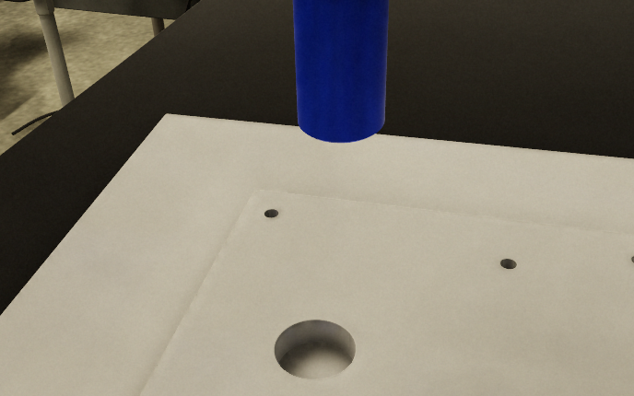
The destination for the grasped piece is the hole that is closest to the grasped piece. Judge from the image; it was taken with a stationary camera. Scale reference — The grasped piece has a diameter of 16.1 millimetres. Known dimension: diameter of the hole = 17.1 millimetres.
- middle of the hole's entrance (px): (314, 348)
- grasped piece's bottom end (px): (341, 121)
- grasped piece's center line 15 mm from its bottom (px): (340, 46)
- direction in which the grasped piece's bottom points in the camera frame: [0.05, 0.80, 0.60]
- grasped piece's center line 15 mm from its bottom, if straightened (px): (339, 46)
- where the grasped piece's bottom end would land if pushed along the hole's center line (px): (344, 314)

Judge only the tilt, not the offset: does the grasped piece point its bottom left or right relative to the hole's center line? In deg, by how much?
1° left

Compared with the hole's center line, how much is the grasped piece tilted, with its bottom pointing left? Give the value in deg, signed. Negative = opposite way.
1

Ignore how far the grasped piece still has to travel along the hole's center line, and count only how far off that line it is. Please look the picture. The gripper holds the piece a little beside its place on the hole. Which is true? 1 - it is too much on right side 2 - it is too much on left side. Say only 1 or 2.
1

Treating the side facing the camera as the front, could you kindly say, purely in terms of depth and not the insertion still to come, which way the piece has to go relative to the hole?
Toward the front

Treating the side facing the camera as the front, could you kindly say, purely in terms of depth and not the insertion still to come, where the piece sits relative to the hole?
Behind it
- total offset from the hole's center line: 12 mm
